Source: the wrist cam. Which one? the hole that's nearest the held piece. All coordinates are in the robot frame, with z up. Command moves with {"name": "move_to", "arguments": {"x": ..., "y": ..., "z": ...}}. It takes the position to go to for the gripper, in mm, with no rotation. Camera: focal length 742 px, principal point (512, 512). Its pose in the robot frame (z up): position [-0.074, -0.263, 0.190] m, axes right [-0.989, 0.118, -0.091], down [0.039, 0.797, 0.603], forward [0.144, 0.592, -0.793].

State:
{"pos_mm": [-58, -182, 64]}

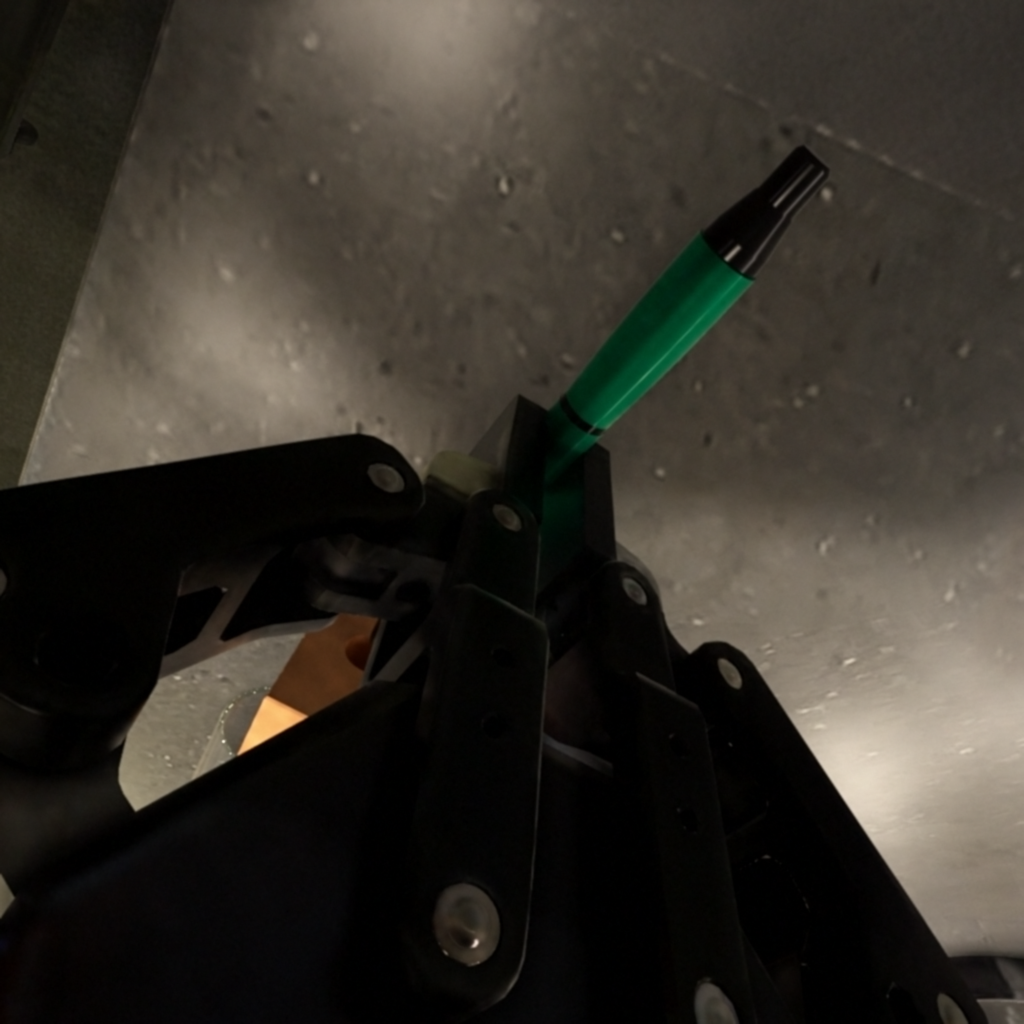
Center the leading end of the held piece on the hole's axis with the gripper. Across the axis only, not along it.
{"name": "move_to", "arguments": {"x": -57, "y": -183, "z": 67}}
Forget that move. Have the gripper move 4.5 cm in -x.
{"name": "move_to", "arguments": {"x": -103, "y": -182, "z": 64}}
